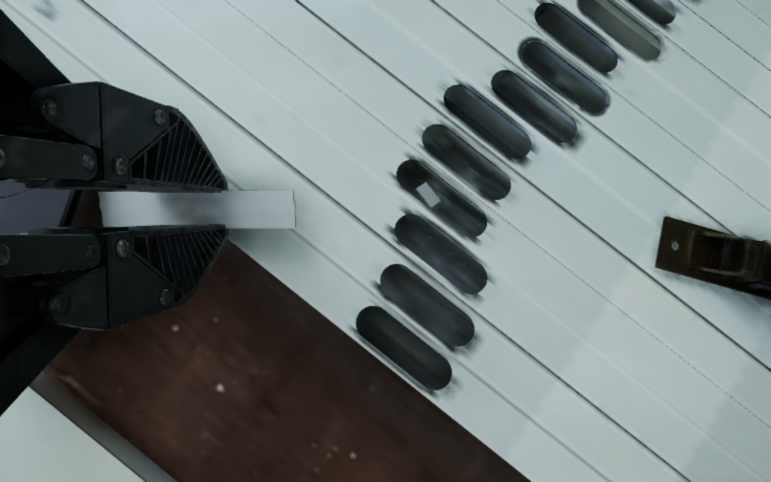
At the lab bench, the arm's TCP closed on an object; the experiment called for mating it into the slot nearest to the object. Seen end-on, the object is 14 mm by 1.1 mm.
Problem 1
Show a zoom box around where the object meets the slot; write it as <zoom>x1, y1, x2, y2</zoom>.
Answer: <zoom>10, 140, 220, 350</zoom>
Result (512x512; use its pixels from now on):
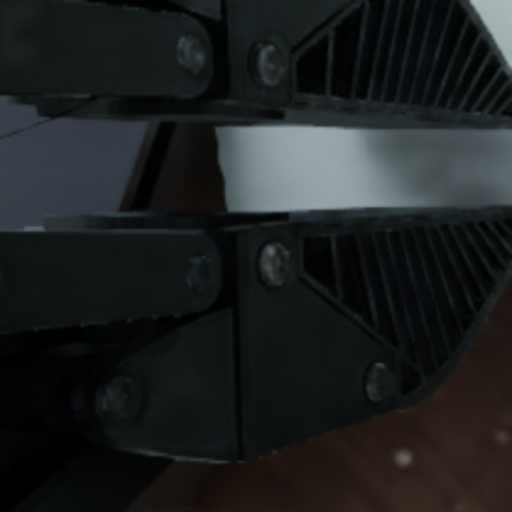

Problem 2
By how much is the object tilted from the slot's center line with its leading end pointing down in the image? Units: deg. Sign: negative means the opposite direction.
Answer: +12

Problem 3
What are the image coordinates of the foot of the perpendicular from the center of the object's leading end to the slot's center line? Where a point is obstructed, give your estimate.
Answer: (190, 171)

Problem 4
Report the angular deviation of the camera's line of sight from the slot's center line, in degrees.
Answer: 62 degrees

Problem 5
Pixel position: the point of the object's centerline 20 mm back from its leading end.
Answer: (343, 170)

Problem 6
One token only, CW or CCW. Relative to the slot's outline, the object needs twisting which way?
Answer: CW

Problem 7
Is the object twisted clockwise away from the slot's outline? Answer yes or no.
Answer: No

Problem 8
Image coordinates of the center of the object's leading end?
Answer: (222, 170)

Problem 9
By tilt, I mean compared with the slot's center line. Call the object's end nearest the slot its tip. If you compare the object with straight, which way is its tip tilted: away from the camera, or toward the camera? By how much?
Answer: Away from the camera, 10 degrees

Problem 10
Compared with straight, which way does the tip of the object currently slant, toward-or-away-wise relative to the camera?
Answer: Away from the camera

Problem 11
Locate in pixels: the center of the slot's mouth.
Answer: (154, 163)

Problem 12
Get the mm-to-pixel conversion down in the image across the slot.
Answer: 6.8

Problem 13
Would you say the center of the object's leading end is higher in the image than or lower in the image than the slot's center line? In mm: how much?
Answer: Higher, 1.2 mm

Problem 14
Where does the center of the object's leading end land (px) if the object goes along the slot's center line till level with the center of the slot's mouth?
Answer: (188, 162)

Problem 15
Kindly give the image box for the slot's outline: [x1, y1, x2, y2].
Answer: [127, 104, 180, 221]

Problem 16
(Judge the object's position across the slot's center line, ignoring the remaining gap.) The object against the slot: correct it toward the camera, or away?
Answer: toward the camera

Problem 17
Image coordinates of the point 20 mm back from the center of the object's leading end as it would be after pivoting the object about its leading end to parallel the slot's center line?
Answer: (350, 199)

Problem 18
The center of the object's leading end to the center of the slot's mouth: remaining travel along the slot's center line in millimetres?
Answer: 5.2 mm

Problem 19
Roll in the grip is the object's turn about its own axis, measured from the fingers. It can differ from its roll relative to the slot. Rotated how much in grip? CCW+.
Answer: +11°
